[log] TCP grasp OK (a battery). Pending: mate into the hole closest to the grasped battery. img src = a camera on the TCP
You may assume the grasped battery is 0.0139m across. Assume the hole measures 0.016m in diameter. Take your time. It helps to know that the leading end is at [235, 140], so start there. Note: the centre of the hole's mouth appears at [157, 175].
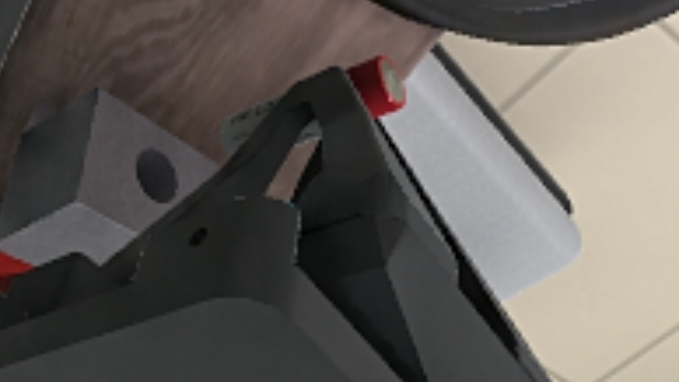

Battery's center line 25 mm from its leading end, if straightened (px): [308, 104]
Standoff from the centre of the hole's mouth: 23.1 mm
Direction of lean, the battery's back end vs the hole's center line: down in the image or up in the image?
Down
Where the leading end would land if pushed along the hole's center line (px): [175, 171]
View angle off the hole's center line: 50 degrees
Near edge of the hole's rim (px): [139, 184]
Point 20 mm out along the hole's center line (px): [210, 148]
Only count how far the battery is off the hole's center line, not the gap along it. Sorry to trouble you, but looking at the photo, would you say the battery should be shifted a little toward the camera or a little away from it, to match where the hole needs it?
toward
